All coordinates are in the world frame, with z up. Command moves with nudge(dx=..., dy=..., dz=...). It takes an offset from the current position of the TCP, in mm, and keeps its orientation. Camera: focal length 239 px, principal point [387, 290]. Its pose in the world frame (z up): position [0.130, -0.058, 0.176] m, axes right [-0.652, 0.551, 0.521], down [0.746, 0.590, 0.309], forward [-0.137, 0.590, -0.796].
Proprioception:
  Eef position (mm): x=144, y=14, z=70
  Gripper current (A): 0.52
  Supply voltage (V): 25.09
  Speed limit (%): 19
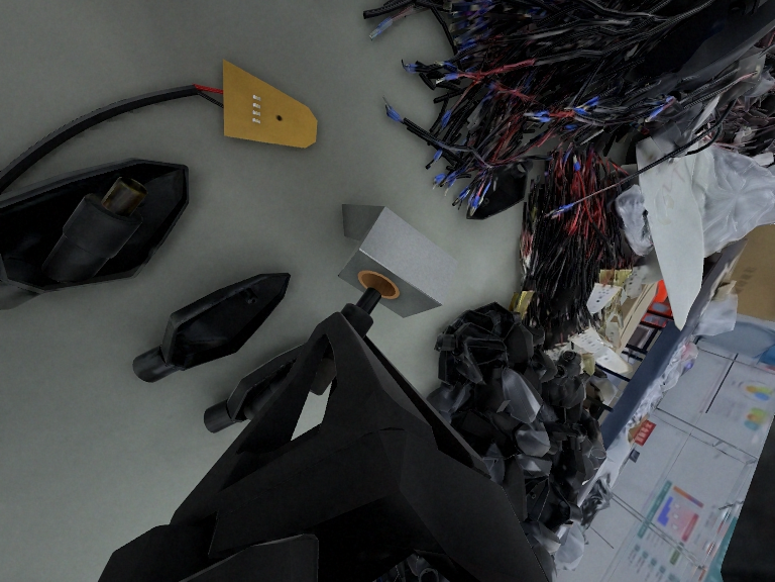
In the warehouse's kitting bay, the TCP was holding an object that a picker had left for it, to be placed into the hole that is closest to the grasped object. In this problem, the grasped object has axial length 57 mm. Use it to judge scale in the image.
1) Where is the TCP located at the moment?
x=144, y=14, z=70
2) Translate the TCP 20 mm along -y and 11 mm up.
nudge(dx=0, dy=-20, dz=11)
